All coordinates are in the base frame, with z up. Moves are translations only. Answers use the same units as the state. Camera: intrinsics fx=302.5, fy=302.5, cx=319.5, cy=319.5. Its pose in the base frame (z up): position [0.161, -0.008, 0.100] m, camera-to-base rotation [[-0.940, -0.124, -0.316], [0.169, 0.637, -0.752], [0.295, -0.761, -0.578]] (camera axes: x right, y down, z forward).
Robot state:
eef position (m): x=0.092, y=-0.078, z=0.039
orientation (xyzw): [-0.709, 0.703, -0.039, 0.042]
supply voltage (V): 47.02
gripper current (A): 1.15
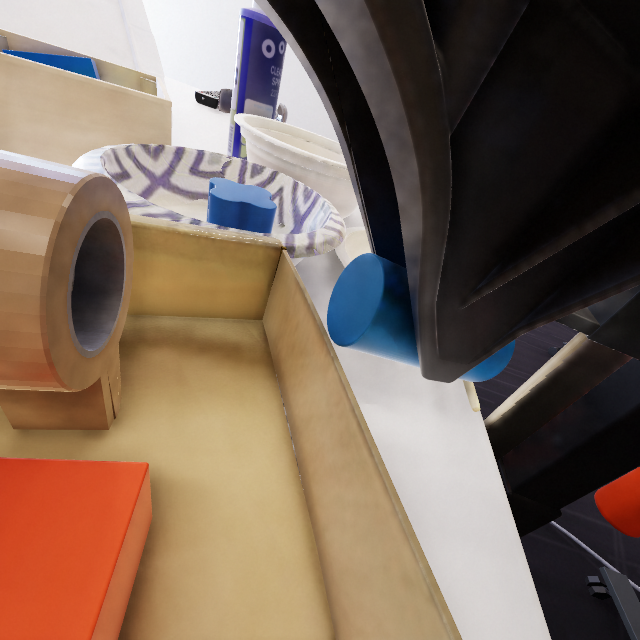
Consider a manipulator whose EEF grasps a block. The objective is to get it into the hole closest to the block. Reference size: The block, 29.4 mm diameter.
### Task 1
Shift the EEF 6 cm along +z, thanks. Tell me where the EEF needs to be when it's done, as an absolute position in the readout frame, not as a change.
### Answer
x=0.092, y=-0.078, z=0.099

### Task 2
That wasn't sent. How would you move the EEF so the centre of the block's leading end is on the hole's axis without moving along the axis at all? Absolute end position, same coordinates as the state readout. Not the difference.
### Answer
x=0.092, y=-0.073, z=0.035
